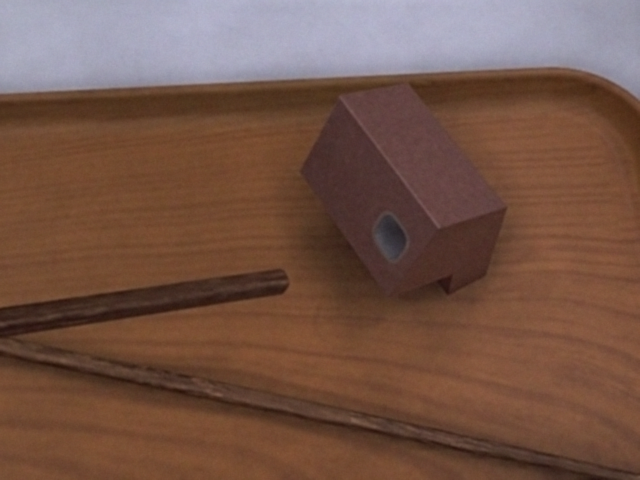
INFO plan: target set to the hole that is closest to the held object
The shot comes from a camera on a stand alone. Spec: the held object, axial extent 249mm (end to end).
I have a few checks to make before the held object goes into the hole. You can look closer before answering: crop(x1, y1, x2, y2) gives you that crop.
crop(190, 110, 470, 390)
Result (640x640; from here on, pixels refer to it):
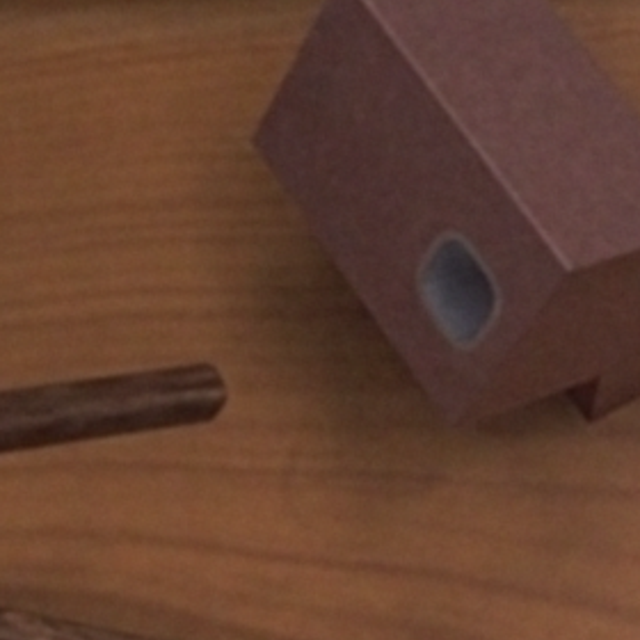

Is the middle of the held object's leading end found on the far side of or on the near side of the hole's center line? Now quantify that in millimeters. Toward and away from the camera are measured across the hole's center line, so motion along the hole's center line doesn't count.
far side, 5 mm

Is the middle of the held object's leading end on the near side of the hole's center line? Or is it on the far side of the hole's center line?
far side
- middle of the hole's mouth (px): [457, 290]
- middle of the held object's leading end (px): [213, 391]
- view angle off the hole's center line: 49°
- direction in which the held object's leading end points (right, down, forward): [0.82, -0.10, 0.57]
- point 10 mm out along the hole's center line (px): [397, 309]
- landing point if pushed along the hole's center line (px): [437, 319]
